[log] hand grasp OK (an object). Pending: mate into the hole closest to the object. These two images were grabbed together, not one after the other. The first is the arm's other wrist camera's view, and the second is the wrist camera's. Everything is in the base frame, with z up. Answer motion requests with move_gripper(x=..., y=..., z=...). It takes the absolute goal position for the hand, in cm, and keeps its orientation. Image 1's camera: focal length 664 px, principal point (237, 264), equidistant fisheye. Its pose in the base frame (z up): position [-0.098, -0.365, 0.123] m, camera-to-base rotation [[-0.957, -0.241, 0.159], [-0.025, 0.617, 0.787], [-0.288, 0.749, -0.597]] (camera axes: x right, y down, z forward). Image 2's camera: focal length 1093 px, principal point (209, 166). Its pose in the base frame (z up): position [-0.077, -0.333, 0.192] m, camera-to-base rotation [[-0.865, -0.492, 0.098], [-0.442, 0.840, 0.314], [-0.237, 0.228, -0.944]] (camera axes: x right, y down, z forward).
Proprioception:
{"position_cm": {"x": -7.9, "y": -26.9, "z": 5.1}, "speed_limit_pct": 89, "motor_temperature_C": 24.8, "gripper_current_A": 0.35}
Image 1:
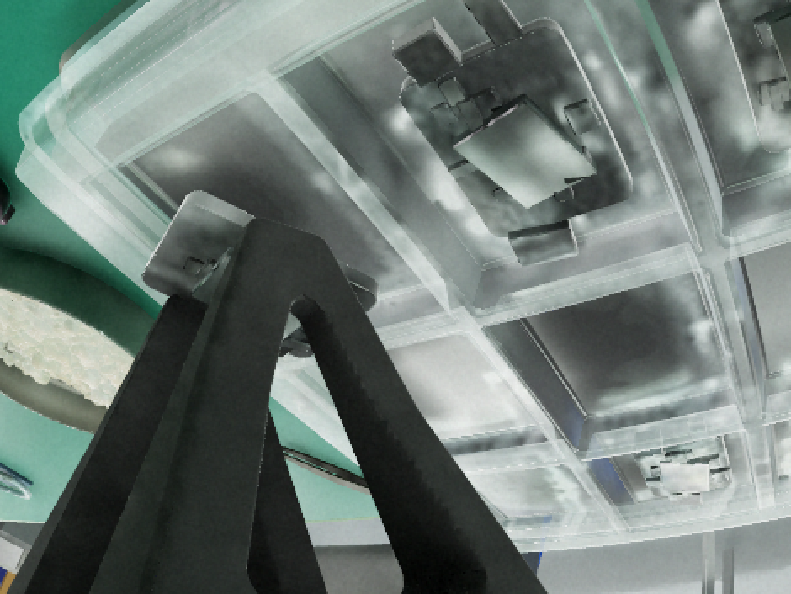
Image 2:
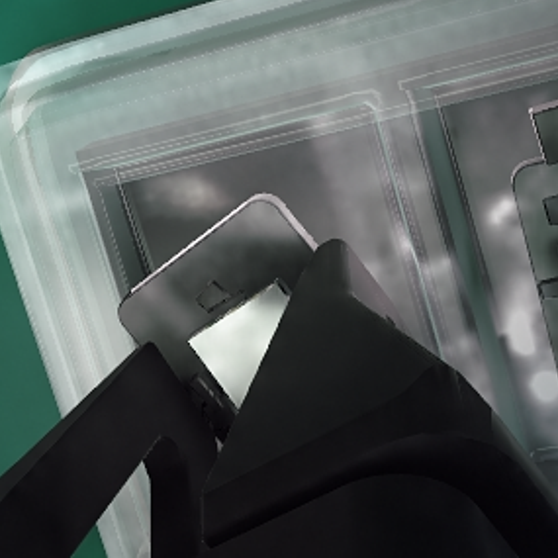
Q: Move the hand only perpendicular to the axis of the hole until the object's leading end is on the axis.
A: move_gripper(x=-7.9, y=-26.7, z=5.1)

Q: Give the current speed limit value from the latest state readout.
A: 89%
